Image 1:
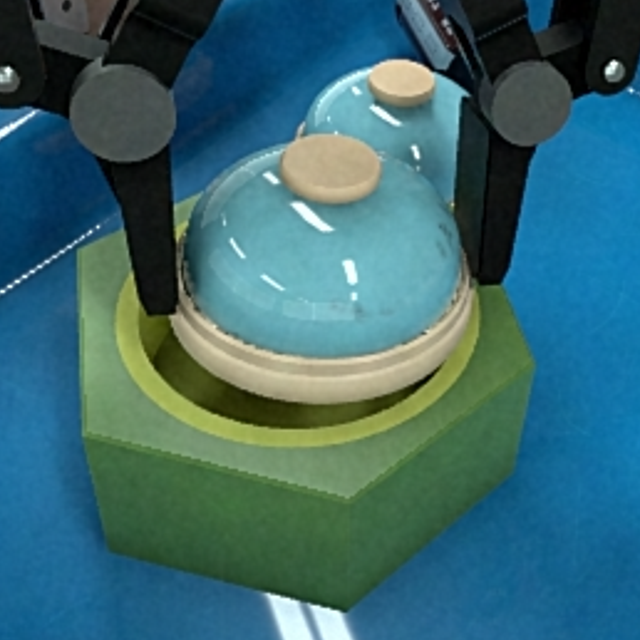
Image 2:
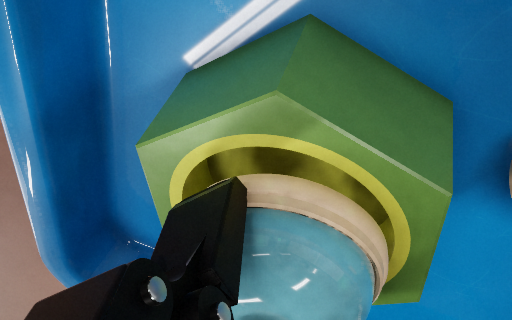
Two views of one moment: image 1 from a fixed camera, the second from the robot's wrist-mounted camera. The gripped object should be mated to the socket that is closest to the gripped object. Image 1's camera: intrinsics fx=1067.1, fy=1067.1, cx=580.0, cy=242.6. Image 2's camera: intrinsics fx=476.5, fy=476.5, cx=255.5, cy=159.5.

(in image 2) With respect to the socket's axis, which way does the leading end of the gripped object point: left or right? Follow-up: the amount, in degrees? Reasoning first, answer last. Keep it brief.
Leading end at (284, 242)
20 mm back along its center line: (272, 295)
If it were straight, that would be at (268, 294)
The difference has a component of 4.5 px right
At about 3.31 px/mm, that's 4.5 / 3.31 = 1.4 mm
Its tail end leans asin(1.4 / 20) = 4° that way, so its leading end points left
Answer: Left, 4°
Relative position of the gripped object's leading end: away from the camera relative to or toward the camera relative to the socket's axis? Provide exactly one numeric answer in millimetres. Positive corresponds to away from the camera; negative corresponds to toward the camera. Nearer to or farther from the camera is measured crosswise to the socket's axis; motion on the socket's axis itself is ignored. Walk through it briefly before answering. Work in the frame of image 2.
Image 2: leading end at (284, 242), socket at (282, 228)
Image 1: leading end at (323, 299), socket at (305, 304)
Let g be the gap along the axis, d the offset away from image 2's camera, and s the offset to the right in image 2
s ≈ 1.8 mm
In image 2 it looks 4.2 mm out along the axis: 0.8 g + 0.6 d = 4.2
In image 1 it looks 1.2 mm out along the axis: 0.7 g - 0.4 d + 0.6 s = 1.2
Solving: g = 2.4 mm, d = 3.8 mm
Answer: 3.8
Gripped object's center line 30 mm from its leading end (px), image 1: (329, 194)
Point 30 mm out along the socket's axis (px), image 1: (304, 205)
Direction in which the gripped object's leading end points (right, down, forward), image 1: [-0.19, 0.78, 0.60]
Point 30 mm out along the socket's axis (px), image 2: (257, 308)
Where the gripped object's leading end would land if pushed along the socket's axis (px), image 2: (285, 236)
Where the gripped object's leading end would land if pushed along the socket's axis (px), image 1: (323, 306)
